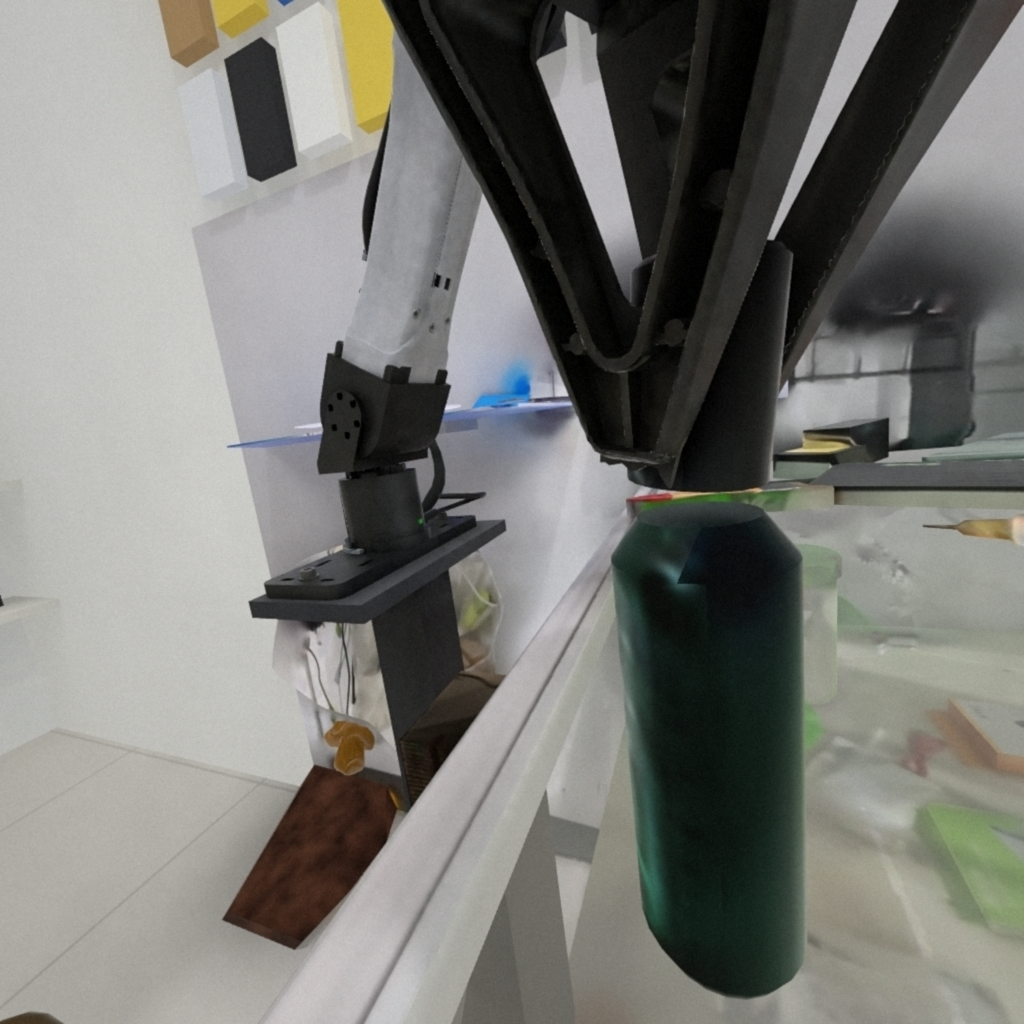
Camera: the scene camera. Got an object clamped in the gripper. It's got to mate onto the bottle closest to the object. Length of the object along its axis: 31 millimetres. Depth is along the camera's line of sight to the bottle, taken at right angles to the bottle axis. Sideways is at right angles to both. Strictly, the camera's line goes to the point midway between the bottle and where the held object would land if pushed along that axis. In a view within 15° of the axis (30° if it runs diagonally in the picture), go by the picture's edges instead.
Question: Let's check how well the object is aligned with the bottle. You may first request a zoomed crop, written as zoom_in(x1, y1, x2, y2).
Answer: zoom_in(580, 330, 850, 600)
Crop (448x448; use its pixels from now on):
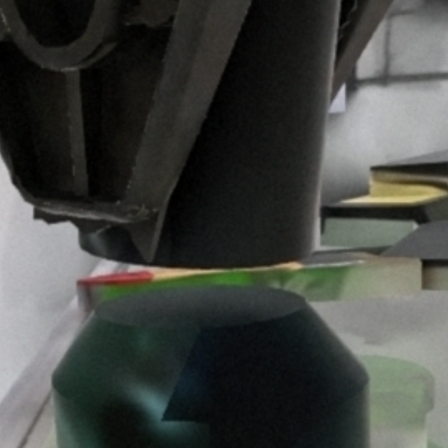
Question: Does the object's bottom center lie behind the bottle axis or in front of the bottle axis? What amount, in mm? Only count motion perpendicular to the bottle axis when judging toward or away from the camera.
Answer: 0.6 mm behind
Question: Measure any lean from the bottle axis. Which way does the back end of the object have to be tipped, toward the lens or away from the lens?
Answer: Away from the lens
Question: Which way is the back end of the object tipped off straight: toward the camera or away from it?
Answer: The back end is tipped toward the camera.
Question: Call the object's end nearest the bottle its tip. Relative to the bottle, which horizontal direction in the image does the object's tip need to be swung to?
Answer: Right
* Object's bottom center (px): (190, 243)
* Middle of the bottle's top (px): (195, 303)
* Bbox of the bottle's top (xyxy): [86, 283, 314, 329]
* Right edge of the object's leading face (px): (313, 246)
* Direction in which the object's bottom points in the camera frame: [0.05, 0.96, 0.28]
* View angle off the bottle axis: 78 deg
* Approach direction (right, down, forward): [0.12, 0.98, 0.18]
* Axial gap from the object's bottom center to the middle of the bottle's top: 5.8 mm
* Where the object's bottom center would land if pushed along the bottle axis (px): (193, 302)
